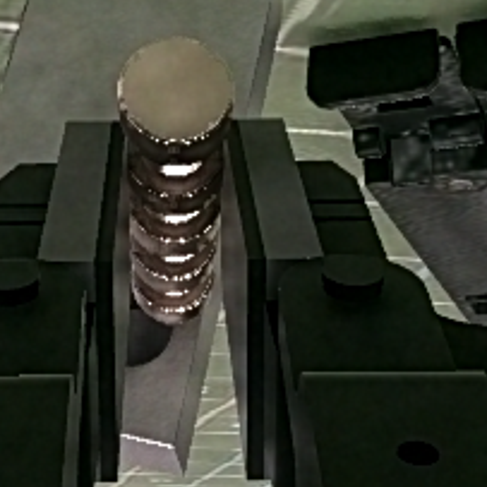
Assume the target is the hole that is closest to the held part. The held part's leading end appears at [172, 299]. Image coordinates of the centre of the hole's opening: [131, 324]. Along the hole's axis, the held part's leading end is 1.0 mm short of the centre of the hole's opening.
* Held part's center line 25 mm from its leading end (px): [173, 250]
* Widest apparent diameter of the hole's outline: 84 px
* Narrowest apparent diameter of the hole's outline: 82 px
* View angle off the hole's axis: 14 degrees
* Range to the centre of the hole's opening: 21.4 cm
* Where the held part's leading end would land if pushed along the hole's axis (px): [173, 301]

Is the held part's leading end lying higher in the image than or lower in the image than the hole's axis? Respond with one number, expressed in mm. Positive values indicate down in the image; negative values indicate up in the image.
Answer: -3.3

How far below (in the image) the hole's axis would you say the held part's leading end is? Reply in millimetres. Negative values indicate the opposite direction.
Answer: -3.3

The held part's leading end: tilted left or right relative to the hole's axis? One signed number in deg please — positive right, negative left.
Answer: -4

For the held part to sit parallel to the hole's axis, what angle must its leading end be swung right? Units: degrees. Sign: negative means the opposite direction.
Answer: 4
